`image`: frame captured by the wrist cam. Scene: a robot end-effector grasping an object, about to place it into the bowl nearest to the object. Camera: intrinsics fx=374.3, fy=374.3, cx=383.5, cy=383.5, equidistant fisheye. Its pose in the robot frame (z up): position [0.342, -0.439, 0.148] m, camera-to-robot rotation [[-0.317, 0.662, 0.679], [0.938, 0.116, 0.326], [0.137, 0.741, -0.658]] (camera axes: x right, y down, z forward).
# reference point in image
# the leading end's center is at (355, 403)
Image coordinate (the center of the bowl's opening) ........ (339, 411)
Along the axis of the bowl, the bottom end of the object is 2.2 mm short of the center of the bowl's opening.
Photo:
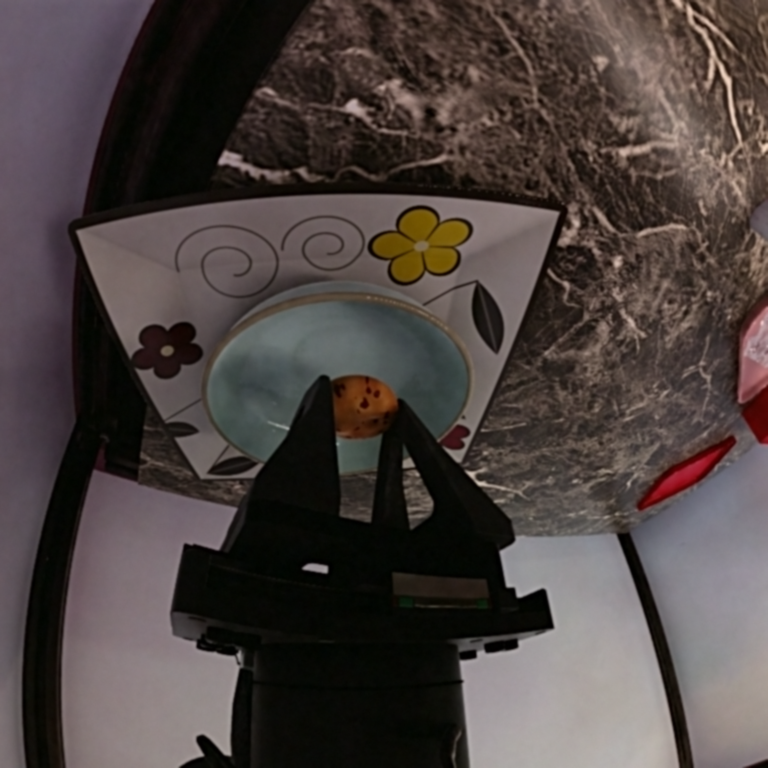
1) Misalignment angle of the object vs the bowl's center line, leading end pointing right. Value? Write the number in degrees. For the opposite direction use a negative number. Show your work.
Leading end at (355, 403)
10 mm back along its center line: (355, 420)
If it were straight, that would be at (358, 422)
The difference has a component of 2.3 px left
At about 2.42 px/mm, that's 2.3 / 2.42 = 1.0 mm
Its rear end leans asin(1.0 / 10) = 6° that way, so its leading end points right
Final answer: 6

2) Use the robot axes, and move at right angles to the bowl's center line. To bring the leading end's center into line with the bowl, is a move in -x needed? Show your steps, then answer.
Move right ≈ -7.5 mm, along [-0.31, 0.95, 0.00]
Move away from the camera ≈ 7.0 mm, along [0.95, 0.31, 0.00]
x: -7.5 × -0.31 + 7.0 × 0.95 = 9.0 mm
Final answer: no

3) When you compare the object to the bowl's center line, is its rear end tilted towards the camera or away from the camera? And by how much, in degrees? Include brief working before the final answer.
If it were straight, the object would be seen about 51° from end-on
It's seen about 46° from end-on
Its rear end leans 51 - 46 = 5° towards the camera, so its leading end points away from the camera
Final answer: 5 degrees towards

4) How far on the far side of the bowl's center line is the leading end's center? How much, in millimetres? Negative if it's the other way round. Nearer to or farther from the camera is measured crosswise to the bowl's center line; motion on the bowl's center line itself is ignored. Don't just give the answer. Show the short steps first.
Leading end at (355, 403), bowl at (339, 411)
Gap along the axis ≈ 2.2 mm
Pushed straight in, it lands at (355, 399)
Its miss has a component of 9.9 px towards the camera
Scale that way ≈ 1.41 px/mm
Offset = 9.9 / 1.41 = 7.0 mm
Final answer: -7.0

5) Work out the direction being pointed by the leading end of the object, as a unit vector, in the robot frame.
[0.05, 0.12, -0.99]

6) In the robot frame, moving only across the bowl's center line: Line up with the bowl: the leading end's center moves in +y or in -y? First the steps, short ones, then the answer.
Move right ≈ -7.5 mm, along [-0.31, 0.95, 0.00]
Move away from the camera ≈ 7.0 mm, along [0.95, 0.31, 0.00]
y: -7.5 × 0.95 + 7.0 × 0.31 = -5.0 mm
Final answer: -y

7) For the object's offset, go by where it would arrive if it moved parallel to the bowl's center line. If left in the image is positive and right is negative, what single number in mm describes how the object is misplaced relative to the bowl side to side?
-7.5 mm

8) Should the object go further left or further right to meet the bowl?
left

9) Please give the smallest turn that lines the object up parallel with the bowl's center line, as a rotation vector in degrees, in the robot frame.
[-7, 3, 0]

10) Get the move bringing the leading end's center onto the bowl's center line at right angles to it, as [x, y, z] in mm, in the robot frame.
[9.0, -5.0, 0.0]
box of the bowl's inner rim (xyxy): [206, 302, 468, 474]
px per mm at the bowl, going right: 2.2
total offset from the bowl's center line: 10.3 mm
